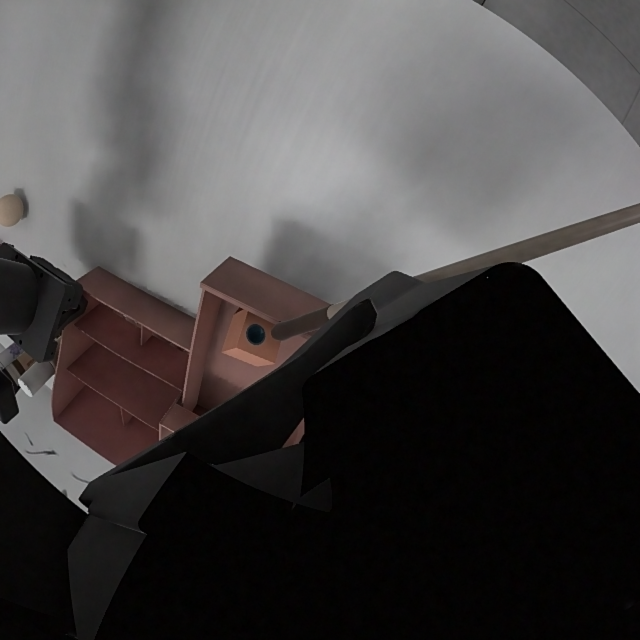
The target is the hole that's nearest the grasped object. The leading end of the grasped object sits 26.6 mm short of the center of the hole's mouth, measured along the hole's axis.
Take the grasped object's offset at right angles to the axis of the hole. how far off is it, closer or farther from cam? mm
closer, 2.8 mm

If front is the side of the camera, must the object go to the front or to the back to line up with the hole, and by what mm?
To the back, 2.8 mm.

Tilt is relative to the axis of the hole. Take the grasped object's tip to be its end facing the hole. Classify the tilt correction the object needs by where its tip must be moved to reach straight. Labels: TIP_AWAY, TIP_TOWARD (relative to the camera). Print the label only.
TIP_TOWARD

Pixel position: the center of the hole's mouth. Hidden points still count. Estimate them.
(255, 334)

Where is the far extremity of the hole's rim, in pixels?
(263, 332)

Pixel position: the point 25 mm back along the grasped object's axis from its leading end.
(304, 324)

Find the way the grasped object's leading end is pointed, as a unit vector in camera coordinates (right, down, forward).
[-0.53, 0.17, 0.83]

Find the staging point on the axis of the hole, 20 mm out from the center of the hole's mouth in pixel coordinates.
(273, 328)

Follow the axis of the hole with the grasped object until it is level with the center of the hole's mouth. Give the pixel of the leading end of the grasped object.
(252, 340)

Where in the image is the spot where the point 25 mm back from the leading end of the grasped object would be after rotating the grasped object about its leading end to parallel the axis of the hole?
(309, 323)
